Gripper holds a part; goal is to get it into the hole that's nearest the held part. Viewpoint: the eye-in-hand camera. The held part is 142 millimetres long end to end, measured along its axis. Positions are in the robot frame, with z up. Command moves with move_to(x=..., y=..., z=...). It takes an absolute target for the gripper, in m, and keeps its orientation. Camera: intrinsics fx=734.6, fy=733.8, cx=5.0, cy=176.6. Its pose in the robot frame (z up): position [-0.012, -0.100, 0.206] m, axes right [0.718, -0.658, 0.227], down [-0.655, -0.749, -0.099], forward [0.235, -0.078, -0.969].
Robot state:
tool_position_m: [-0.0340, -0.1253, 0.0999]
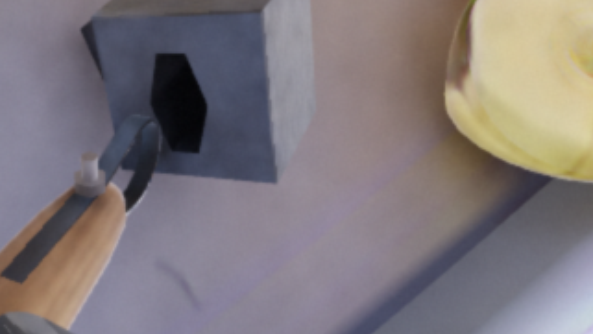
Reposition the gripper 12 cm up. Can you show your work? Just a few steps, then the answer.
Now at [-0.0340, -0.1253, 0.0999]
Move by [0.0000, 0.0000, 0.1200]
x: -0.0340 + 0.0000 = -0.0340
y: -0.1253 + 0.0000 = -0.1253
z: 0.0999 + 0.1200 = 0.2199
Final answer: move_to(x=-0.0340, y=-0.1253, z=0.2199)

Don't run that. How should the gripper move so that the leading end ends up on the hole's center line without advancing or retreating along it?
move_to(x=-0.0302, y=-0.1231, z=0.1071)
